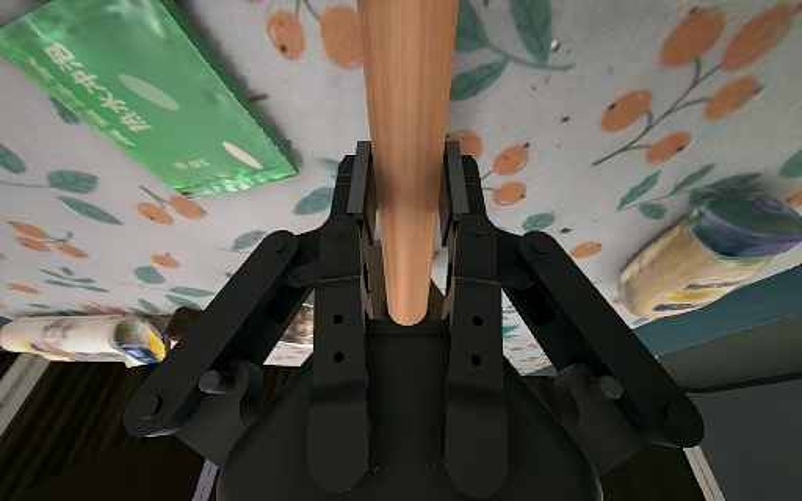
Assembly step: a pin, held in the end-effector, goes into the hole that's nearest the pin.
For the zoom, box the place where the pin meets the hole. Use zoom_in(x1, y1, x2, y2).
zoom_in(330, 180, 500, 350)
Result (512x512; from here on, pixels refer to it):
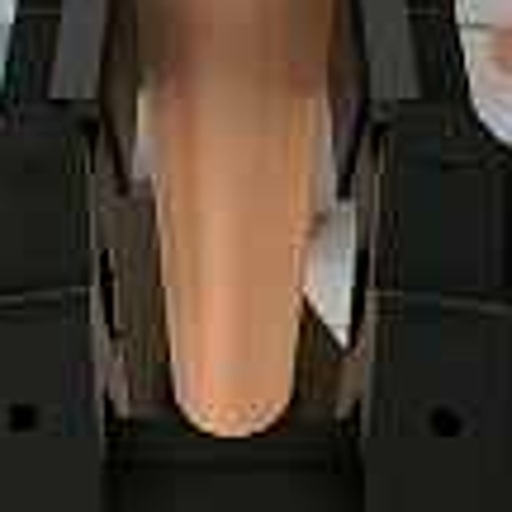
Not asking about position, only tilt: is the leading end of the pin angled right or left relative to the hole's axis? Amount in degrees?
3° left
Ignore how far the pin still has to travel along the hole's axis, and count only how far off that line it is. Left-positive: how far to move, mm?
2 mm
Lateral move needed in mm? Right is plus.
-2 mm
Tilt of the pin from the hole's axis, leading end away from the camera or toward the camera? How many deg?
7° toward
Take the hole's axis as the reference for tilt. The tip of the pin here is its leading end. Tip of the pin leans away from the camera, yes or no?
No
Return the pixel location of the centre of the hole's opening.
(225, 392)
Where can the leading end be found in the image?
(232, 384)
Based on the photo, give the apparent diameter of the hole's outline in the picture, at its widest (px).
127
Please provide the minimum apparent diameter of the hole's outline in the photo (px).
118
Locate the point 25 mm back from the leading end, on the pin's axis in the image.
(232, 320)
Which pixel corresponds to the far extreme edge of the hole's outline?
(219, 335)
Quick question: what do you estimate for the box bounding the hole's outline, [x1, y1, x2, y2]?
[162, 334, 289, 453]
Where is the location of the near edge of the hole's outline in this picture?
(231, 454)
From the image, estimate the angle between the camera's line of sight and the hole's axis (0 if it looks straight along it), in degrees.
23
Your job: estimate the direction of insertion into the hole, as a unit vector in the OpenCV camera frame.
[0.06, 0.57, 0.82]
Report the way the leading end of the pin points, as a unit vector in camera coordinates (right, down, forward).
[0.02, 0.67, 0.74]
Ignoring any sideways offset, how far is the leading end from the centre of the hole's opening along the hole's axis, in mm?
Hard to tell at this size: roughly 0 to 18 mm. A closer look would help.
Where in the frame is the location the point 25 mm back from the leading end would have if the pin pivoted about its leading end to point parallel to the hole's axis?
(228, 335)
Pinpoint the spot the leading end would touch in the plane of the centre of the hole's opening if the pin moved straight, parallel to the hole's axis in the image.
(233, 391)
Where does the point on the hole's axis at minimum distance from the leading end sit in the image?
(224, 385)
